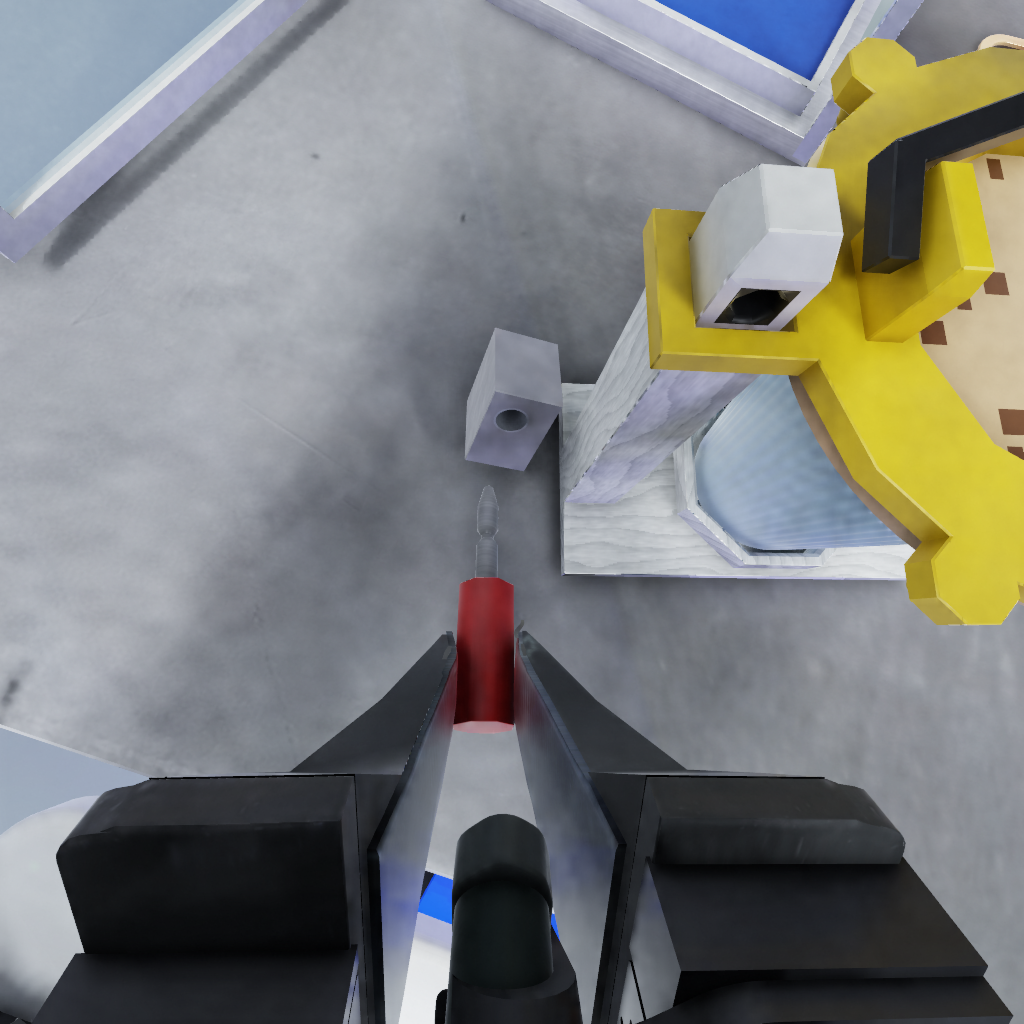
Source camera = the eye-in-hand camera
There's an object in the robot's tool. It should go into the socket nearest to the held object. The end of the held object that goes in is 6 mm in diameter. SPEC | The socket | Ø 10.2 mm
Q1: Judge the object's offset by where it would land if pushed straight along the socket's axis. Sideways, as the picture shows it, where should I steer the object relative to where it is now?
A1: Further right

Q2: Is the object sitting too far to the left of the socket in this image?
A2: Yes

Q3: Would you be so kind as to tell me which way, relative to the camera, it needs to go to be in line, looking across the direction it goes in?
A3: Away from the camera

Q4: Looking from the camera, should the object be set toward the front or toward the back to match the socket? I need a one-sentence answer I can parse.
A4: It should be set toward the back.

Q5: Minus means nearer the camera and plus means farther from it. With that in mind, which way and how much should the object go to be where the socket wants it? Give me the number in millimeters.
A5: +1 mm
